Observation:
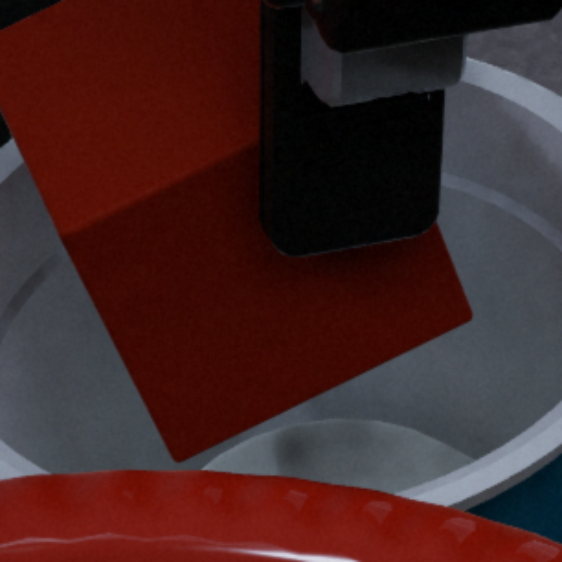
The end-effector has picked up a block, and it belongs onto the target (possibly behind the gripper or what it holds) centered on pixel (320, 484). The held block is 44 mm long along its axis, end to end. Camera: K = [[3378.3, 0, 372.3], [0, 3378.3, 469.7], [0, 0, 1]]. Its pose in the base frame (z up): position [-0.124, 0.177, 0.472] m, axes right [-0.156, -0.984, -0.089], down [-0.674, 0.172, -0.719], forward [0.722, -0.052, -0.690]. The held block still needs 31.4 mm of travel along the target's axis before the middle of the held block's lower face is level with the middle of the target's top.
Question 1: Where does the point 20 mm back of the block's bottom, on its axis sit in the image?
[227, 192]

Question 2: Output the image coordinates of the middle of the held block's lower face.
[274, 296]

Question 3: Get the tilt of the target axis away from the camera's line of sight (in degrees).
46

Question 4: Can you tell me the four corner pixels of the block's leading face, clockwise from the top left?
[84, 272], [365, 136], [477, 321], [176, 468]

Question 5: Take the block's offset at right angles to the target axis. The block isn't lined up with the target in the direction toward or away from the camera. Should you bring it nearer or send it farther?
Nearer

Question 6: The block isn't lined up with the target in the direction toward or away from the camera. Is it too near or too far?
Too far

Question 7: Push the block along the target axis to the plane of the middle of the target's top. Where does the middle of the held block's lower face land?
[298, 463]

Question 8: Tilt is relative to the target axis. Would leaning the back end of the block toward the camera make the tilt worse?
Yes

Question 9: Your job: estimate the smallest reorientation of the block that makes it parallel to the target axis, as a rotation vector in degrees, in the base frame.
[12, 2, 0]

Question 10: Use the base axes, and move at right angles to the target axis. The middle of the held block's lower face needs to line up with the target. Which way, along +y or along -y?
-y

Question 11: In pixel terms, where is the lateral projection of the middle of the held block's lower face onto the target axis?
[297, 317]

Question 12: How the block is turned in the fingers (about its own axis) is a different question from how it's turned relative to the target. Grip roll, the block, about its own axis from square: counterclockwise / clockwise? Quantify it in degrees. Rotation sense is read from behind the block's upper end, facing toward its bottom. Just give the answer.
1° clockwise

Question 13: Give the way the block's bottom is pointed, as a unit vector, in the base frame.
[0.03, -0.21, -0.98]

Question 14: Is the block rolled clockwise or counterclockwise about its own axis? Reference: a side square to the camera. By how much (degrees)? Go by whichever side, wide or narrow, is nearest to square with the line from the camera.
3° counterclockwise

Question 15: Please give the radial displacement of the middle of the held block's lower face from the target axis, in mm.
5.7
